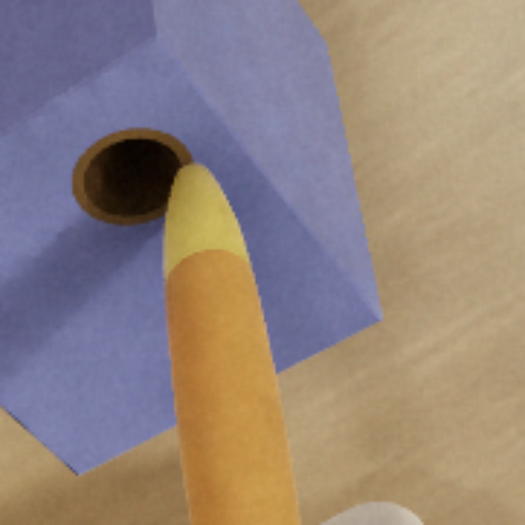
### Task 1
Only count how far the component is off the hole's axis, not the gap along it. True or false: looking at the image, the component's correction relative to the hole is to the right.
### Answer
False
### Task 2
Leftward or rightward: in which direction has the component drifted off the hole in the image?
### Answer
Rightward
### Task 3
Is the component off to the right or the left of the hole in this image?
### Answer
The right
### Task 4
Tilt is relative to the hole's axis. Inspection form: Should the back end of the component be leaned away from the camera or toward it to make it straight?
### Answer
The back end should be leaned 2° away from the camera.
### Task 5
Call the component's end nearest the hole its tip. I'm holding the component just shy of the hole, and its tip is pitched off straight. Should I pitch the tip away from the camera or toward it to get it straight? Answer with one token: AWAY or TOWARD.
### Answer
TOWARD
